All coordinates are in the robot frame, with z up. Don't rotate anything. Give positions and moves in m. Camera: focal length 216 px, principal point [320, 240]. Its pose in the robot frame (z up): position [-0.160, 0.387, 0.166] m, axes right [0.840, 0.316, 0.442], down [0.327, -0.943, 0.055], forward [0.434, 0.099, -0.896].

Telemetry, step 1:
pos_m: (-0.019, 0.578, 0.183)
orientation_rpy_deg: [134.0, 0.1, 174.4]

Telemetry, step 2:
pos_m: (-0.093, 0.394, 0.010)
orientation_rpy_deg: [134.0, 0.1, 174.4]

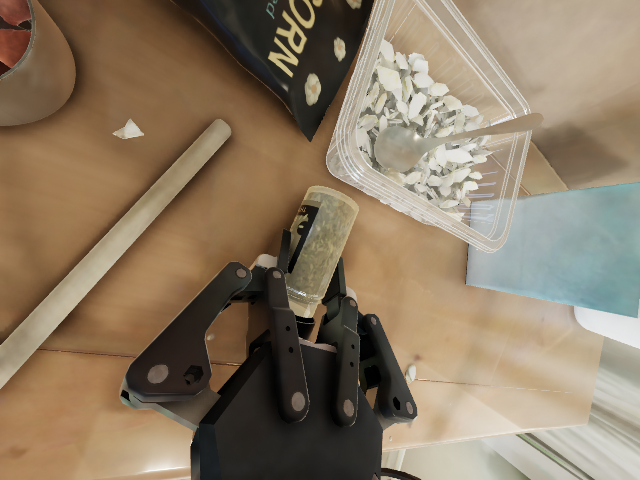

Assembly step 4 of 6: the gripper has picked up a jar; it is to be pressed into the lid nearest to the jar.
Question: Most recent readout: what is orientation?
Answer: [134.0, 0.1, 174.4]
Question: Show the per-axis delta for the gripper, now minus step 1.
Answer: (-0.074, -0.184, -0.173)
